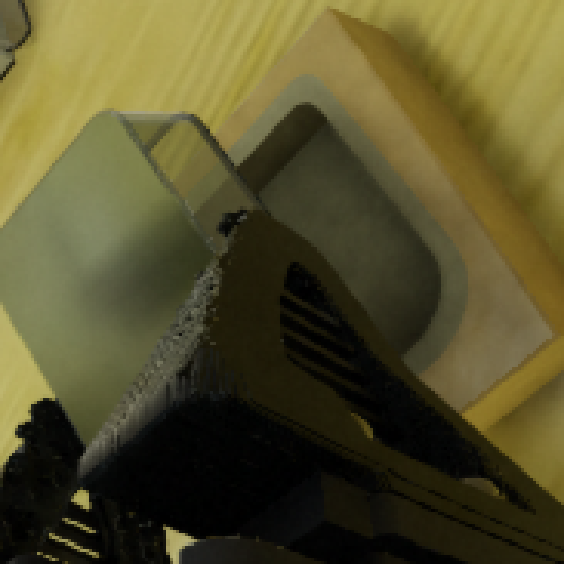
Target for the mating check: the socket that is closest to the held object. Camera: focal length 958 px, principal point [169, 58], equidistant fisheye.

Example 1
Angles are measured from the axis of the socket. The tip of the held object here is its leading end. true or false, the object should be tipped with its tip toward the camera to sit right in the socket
true
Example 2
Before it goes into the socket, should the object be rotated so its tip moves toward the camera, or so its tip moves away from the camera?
It should be rotated so its tip moves toward the camera.
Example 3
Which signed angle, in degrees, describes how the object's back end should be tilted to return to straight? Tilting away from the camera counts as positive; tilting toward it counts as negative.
+9°
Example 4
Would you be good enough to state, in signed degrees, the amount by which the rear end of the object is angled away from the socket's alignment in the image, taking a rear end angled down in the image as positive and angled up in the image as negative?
+10°
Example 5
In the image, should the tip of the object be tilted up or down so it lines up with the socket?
down
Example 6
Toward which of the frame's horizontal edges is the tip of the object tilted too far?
Toward the top edge
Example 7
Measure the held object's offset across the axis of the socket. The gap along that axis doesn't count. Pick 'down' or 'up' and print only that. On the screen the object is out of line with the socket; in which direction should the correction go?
up
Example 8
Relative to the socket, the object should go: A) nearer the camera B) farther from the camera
A
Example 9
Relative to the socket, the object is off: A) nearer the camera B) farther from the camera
B
